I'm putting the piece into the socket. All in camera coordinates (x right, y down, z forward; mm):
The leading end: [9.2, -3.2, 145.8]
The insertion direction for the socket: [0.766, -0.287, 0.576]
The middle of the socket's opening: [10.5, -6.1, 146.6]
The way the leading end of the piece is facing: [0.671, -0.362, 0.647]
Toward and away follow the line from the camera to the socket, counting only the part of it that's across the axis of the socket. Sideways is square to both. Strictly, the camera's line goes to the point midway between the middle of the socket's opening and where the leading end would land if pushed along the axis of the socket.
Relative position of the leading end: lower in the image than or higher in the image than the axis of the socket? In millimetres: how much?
2.3 mm lower
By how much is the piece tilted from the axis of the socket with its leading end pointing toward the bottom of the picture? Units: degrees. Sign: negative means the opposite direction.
-6
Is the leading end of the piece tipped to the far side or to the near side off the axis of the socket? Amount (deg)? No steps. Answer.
6 deg to the far side
